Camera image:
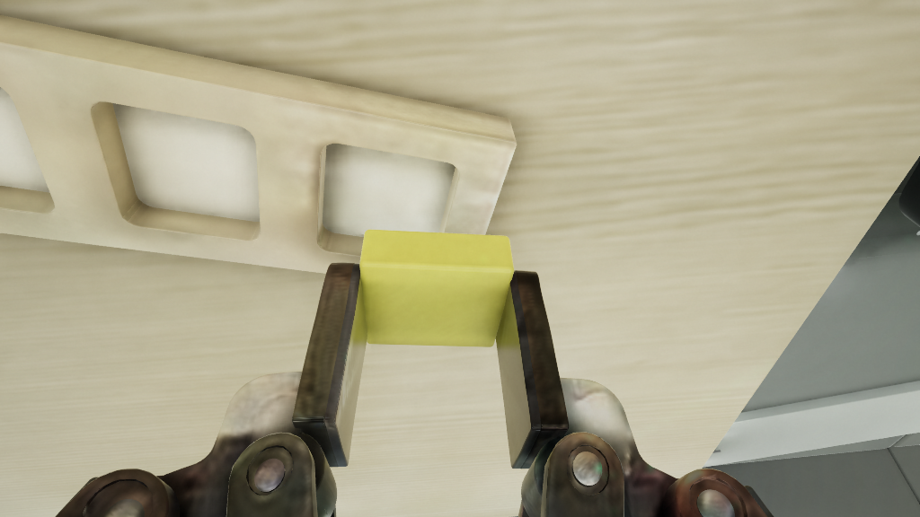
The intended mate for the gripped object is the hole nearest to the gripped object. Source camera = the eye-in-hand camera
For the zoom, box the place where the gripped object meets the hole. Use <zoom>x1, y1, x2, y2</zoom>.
<zoom>200, 50, 630, 480</zoom>
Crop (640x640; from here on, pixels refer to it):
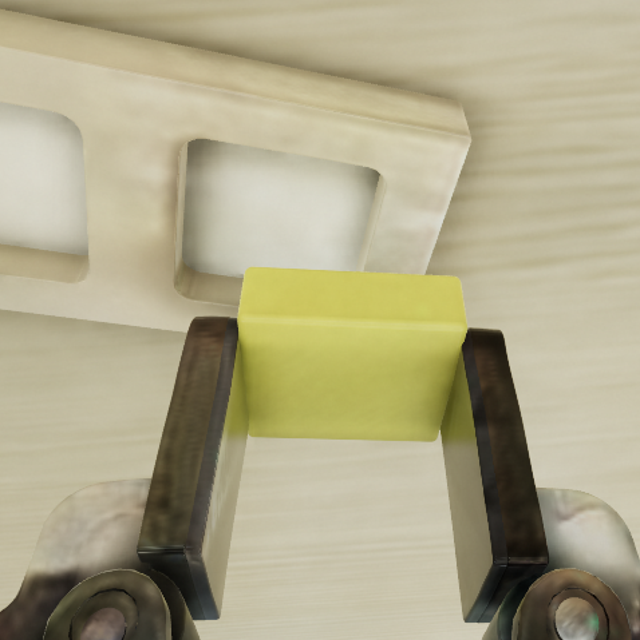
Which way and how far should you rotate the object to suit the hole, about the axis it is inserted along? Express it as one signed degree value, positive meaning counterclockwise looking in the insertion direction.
-8°
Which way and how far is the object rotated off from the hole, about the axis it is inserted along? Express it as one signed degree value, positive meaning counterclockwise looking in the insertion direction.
+8°
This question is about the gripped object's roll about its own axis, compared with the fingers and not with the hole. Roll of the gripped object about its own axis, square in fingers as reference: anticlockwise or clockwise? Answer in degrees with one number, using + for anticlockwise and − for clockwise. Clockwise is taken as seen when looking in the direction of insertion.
-1
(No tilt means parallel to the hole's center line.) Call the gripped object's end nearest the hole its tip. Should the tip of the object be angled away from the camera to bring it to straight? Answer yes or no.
yes
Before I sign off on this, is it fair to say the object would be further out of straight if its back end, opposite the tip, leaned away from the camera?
Yes
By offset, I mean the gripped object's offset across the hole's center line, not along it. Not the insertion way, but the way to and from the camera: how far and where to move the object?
0.9 mm closer to the camera
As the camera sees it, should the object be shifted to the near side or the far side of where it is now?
the near side
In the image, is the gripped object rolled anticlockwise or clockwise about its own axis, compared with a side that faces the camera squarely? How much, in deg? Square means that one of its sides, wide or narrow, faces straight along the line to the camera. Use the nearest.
3° clockwise
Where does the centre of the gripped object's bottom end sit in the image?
[348, 334]
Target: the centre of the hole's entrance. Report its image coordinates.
[275, 239]
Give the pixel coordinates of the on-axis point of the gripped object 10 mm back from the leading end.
[348, 383]
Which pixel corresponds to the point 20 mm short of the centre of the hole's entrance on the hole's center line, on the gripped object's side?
[266, 311]
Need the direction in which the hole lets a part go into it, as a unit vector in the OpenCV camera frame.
[-0.06, -0.66, 0.75]
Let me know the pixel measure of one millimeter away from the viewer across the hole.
4.4
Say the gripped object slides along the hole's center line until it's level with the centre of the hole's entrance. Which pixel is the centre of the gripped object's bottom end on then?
[347, 247]
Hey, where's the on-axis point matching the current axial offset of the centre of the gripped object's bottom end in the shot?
[265, 326]
